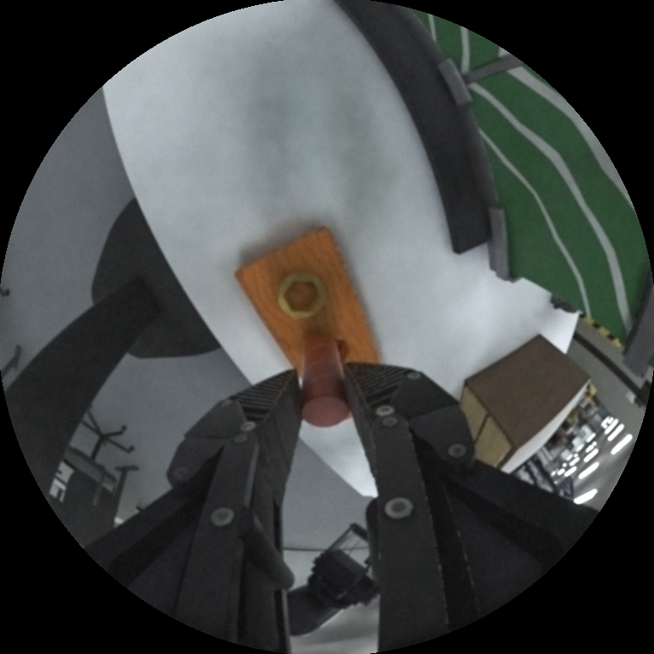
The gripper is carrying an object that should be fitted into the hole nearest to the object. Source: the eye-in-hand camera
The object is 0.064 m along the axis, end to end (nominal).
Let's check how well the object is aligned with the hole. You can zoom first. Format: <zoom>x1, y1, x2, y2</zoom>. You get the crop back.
<zoom>220, 280, 390, 450</zoom>
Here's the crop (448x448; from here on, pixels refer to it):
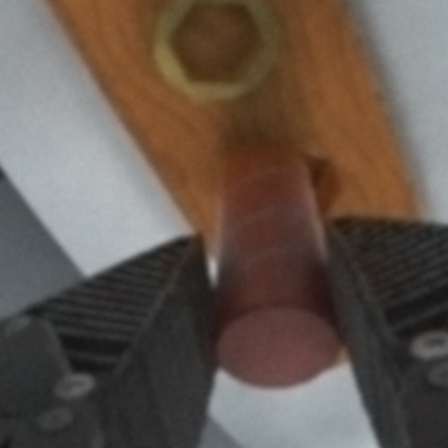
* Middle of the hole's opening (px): (295, 191)
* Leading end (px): (263, 177)
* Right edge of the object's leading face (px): (306, 166)
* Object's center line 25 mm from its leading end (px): (267, 230)
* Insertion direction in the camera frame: [-0.17, -0.49, 0.85]
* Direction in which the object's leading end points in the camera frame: [-0.07, -0.42, 0.90]
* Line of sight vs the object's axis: 30 degrees
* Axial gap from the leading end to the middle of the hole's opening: 6.1 mm
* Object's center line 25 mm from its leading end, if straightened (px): (278, 237)
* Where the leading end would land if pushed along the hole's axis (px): (260, 164)
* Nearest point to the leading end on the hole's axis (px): (299, 204)

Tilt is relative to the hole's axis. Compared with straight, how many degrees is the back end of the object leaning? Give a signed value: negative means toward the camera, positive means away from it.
-6°

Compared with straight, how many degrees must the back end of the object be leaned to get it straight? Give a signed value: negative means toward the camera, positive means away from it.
+6°

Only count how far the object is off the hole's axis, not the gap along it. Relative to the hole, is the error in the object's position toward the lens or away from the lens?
Toward the lens

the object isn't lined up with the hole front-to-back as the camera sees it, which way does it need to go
back, away from the camera

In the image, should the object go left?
No

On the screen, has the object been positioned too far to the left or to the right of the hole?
It has been positioned too far to the left.
